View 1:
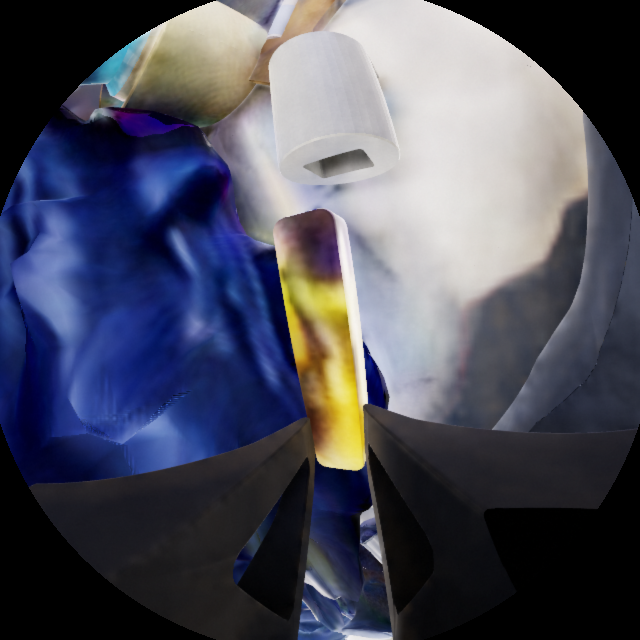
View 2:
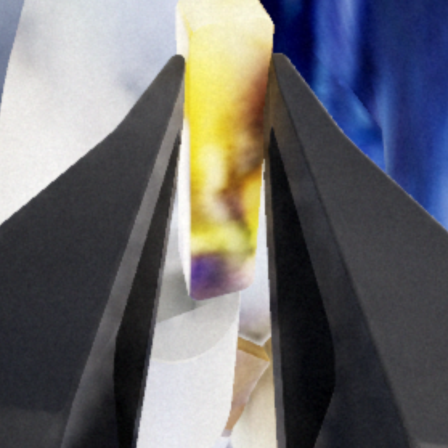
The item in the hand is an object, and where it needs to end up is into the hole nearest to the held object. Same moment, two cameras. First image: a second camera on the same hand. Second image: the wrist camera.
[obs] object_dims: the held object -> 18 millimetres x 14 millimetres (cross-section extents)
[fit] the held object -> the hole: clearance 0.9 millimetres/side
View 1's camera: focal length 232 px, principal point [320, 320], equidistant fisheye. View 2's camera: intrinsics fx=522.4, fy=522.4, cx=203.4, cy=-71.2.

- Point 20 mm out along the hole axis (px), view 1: [349, 222]
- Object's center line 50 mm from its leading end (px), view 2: [219, 131]
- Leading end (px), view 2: [215, 271]
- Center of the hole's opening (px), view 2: [175, 287]
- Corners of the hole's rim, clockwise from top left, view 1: [301, 166], [362, 148], [375, 166], [323, 178]
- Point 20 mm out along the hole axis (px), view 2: [175, 240]
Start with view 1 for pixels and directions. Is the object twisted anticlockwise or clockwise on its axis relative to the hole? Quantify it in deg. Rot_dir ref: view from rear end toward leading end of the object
Clockwise, 7°
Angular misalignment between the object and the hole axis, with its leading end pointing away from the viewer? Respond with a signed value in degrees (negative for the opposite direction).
1
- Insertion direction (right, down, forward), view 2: [-0.03, 0.92, 0.38]
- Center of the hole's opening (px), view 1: [340, 165]
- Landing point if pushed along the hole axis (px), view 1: [301, 161]
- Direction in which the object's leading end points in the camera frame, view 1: [-0.15, -0.97, -0.21]
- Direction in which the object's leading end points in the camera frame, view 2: [-0.01, 0.92, 0.40]
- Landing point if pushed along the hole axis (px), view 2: [213, 314]
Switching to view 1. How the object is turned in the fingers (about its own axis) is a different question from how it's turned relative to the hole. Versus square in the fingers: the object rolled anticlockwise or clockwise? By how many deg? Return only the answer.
Anticlockwise, 17°
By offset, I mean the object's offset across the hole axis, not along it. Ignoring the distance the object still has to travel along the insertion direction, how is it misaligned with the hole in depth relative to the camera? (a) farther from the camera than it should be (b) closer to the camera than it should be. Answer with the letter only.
b
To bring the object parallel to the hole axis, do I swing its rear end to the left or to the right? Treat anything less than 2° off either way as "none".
none
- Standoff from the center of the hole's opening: 18.0 mm
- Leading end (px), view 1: [309, 216]
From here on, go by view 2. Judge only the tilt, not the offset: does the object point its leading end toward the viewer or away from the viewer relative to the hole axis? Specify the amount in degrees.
Away, 1°
